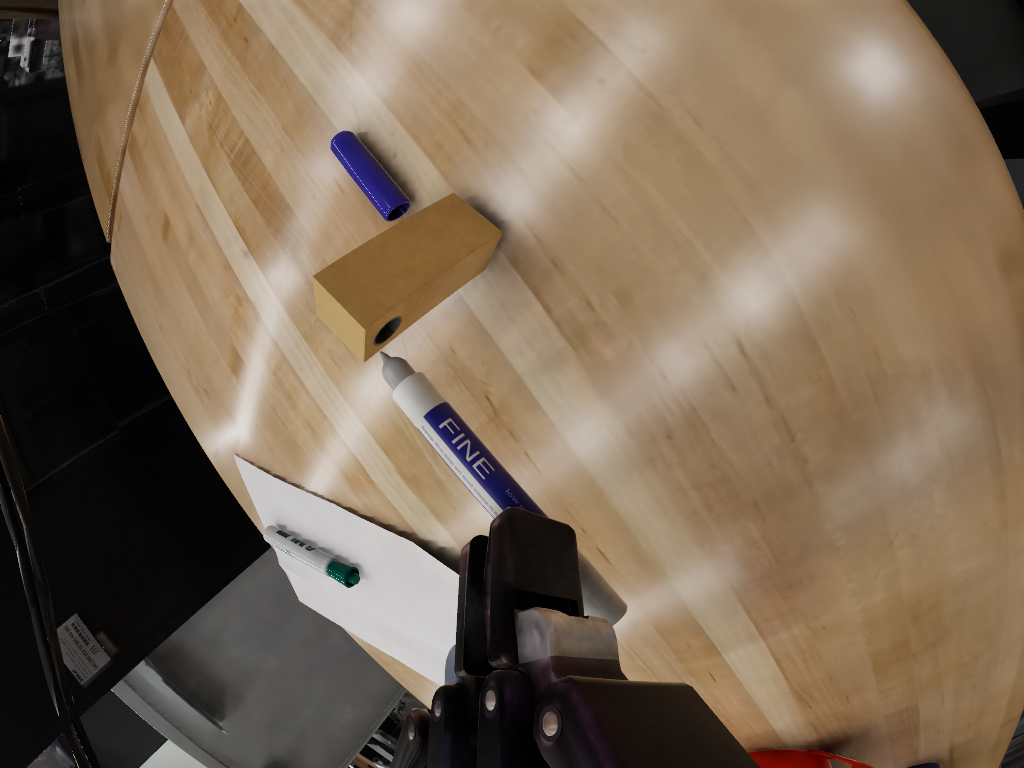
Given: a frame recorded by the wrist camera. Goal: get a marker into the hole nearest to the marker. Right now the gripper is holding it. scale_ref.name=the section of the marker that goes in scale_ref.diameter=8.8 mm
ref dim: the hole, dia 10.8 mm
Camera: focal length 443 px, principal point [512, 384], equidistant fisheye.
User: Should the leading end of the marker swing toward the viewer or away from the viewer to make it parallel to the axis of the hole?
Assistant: toward
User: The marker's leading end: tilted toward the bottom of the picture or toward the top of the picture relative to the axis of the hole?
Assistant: up
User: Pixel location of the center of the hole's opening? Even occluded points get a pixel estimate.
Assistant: [387, 331]
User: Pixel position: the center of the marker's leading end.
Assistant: [380, 351]
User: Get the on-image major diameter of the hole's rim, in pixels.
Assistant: 34
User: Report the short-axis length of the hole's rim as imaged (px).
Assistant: 11
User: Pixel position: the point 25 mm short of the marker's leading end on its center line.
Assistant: [428, 411]
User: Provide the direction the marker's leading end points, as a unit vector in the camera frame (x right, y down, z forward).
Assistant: [-0.66, -0.71, 0.25]
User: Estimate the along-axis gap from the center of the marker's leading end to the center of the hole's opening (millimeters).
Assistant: 3.0
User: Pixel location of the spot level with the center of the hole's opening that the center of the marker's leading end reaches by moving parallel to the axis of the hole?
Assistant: [374, 345]
